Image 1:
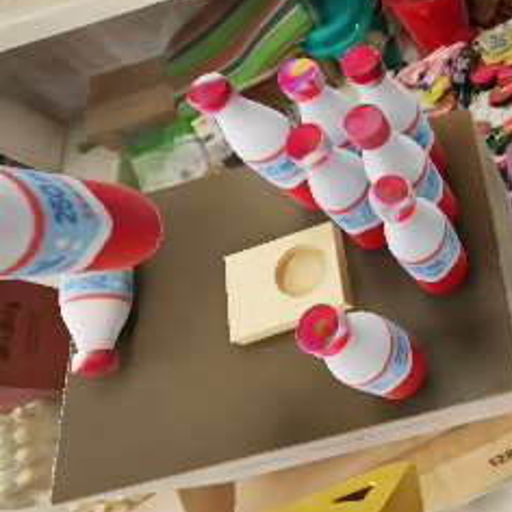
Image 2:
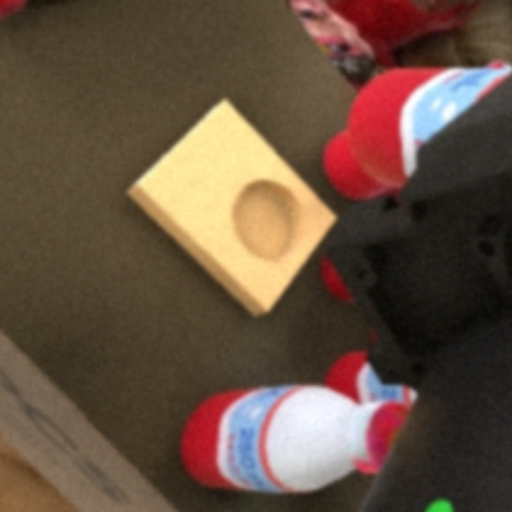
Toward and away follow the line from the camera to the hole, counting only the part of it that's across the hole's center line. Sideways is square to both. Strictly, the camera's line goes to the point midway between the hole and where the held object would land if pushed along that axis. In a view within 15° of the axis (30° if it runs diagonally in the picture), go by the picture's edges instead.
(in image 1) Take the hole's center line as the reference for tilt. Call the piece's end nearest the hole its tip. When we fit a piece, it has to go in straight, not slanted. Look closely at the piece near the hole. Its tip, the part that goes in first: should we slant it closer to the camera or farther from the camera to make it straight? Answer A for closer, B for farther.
A

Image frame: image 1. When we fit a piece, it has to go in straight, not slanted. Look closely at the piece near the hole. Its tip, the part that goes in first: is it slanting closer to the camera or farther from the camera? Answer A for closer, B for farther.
B

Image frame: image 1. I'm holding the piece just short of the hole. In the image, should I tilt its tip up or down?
Down

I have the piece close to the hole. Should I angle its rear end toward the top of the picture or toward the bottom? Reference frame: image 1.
Top

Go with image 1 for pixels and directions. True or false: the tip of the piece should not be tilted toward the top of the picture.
True

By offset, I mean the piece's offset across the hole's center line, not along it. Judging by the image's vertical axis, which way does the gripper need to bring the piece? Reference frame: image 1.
Up

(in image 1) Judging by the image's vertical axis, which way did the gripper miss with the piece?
Down

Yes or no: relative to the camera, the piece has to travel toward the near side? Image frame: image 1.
Yes
